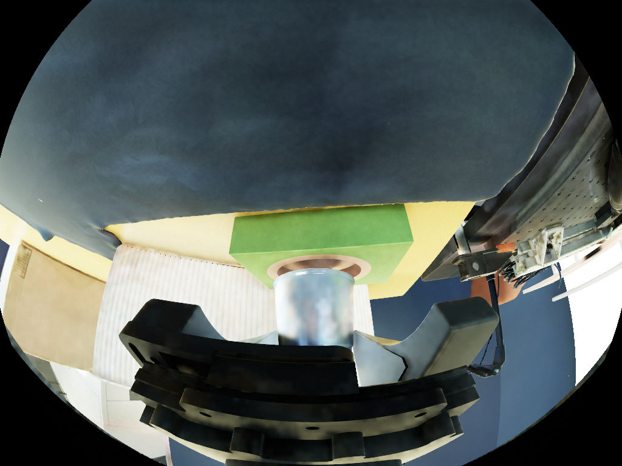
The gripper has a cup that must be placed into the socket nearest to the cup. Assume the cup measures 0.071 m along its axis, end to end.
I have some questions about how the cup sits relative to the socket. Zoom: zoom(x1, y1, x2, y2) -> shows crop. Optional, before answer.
zoom(250, 200, 420, 370)
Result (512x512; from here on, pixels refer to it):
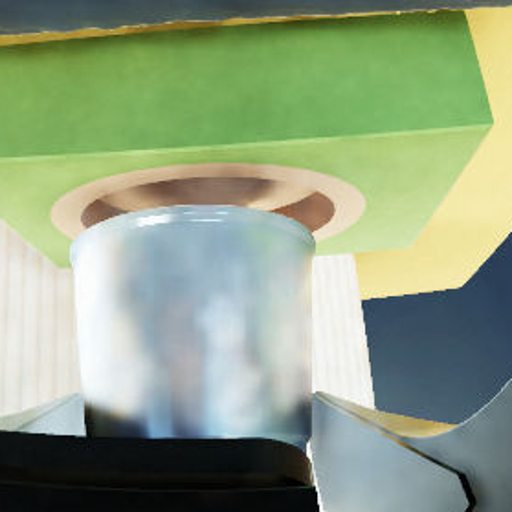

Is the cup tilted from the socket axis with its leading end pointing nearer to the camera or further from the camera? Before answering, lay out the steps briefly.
If it were straight, the cup would be seen about 75° from end-on
It's seen about 69° from end-on
Its tail end leans 75 - 69 = 6° nearer to the camera, so its leading end points further from the camera
So: further

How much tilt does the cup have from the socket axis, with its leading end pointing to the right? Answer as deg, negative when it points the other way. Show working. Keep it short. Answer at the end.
Leading end at (192, 253)
30 mm back along its center line: (196, 360)
If it were straight, that would be at (195, 362)
The difference has a component of 1.5 px to the right
At about 3.9 px/mm, that's 1.5 / 3.9 = 0.4 mm
Its tail end leans asin(0.4 / 30) = 1° that way, so its leading end points to the left
So: -1

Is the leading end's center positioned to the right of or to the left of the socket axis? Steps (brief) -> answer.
Leading end at (192, 253), socket at (208, 221)
Gap along the axis ≈ 10.2 mm
Pushed straight in, it lands at (191, 218)
Its miss has a component of 16.1 px to the left
Scale that way ≈ 3.58 px/mm
Offset = 16.1 / 3.58 = 4.5 mm
So: left

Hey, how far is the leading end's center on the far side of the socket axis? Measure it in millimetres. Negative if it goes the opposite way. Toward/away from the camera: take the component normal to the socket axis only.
-3.5
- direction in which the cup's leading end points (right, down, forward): [-0.03, -0.82, 0.57]
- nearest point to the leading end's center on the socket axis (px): (209, 256)
